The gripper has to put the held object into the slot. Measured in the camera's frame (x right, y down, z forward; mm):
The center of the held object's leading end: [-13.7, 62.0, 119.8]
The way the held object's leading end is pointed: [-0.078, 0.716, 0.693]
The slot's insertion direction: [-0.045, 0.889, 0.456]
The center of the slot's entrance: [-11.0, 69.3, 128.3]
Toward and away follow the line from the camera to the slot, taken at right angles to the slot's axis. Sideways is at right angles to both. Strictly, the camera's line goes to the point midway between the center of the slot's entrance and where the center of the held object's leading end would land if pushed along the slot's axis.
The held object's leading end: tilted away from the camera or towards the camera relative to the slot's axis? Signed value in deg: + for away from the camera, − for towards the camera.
+17

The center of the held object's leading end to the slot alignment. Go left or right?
right

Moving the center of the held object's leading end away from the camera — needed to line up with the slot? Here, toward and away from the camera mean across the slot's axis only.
yes

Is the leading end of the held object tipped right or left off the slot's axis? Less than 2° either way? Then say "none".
none
